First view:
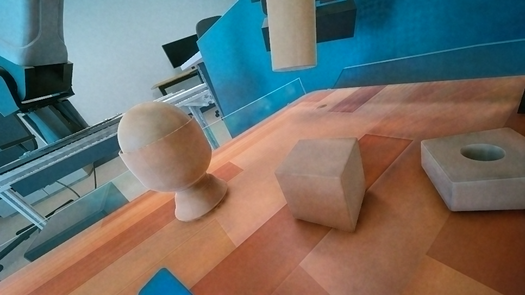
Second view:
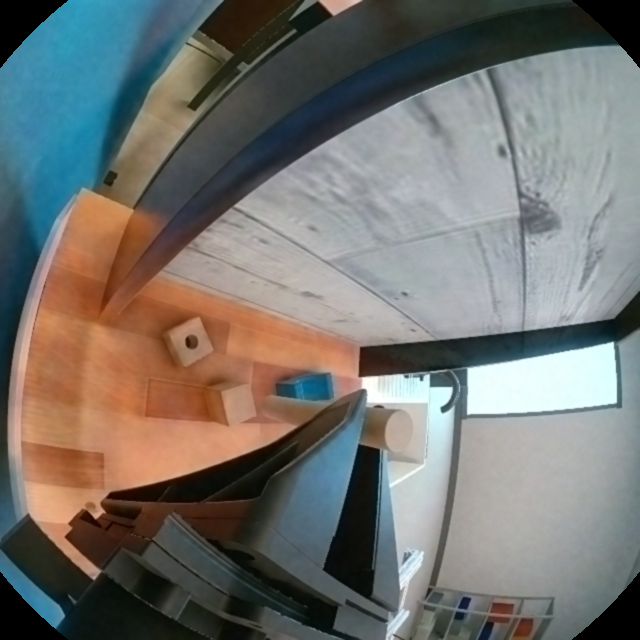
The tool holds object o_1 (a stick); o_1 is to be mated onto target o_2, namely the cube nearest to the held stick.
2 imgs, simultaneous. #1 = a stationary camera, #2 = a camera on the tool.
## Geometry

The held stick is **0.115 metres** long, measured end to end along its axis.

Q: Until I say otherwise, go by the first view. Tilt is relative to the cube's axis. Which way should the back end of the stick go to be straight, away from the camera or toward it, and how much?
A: Toward the camera, 11.8 degrees.

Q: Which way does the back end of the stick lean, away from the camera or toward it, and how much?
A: Away from the camera, 11.8 degrees.

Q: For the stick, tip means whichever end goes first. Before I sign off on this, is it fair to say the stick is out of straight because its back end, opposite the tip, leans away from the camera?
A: Yes

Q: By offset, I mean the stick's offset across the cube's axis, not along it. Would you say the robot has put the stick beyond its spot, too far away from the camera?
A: No

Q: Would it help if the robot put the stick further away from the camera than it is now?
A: Yes

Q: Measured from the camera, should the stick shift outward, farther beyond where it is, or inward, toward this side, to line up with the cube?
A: Outward

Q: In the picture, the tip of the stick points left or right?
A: left

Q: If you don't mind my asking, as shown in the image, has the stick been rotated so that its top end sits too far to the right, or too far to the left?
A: Its top end sits 13.9° too far to the right.

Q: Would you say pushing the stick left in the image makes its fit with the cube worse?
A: No
